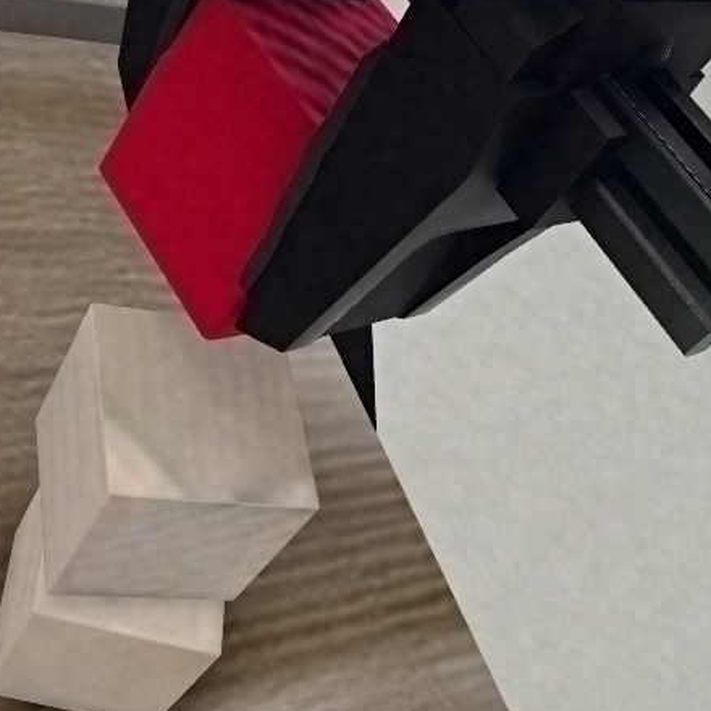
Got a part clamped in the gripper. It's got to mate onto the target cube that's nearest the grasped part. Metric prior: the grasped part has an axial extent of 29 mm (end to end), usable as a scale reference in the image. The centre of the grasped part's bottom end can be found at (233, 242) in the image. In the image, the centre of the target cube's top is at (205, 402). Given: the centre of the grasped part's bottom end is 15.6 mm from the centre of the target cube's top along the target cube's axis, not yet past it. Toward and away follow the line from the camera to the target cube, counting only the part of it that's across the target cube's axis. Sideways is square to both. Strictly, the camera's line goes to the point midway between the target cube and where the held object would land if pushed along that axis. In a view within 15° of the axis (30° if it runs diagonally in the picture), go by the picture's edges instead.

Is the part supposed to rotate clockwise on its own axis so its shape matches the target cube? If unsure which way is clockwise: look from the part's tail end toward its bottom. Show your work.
Across its bottom, its midline runs from (181, 162) to (290, 327)
Matched to the target cube, that would run from (216, 167) to (253, 325)
So it's rolled about 23° counterclockwise
Answer: yes
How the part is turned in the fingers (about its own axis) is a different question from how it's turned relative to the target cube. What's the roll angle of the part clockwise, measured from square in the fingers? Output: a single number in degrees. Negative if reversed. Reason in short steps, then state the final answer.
Across its bottom, its midline runs from (181, 162) to (290, 327)
Square in the fingers, that would run from (183, 162) to (287, 327)
So it's rolled about 2° counterclockwise
Answer: -2
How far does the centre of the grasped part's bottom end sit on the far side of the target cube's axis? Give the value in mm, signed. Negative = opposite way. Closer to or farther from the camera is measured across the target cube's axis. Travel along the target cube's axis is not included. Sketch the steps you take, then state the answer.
Bottom at (233, 242), target cube at (205, 402)
Gap along the axis ≈ 15.6 mm
Pushed straight on, it lands at (190, 315)
Its miss has a component of 65.2 px to the far side
Scale that way ≈ 5.32 px/mm
Offset = 65.2 / 5.32 = 12.3 mm
Answer: +12.3
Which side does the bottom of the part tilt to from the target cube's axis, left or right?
left
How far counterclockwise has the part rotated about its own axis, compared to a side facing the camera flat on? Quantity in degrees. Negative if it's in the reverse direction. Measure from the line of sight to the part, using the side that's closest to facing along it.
-33
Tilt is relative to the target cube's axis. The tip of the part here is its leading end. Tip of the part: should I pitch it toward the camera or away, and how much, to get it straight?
Away, 5°
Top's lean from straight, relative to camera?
5° away from the camera.
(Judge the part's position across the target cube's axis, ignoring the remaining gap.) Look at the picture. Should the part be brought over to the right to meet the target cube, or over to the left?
right
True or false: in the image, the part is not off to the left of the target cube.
False
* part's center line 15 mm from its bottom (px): (293, 158)
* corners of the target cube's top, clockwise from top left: (90, 298), (284, 327), (323, 508), (109, 492)
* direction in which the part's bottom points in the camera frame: [-0.48, 0.58, 0.66]
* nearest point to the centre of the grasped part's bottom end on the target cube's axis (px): (253, 332)
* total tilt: 6°
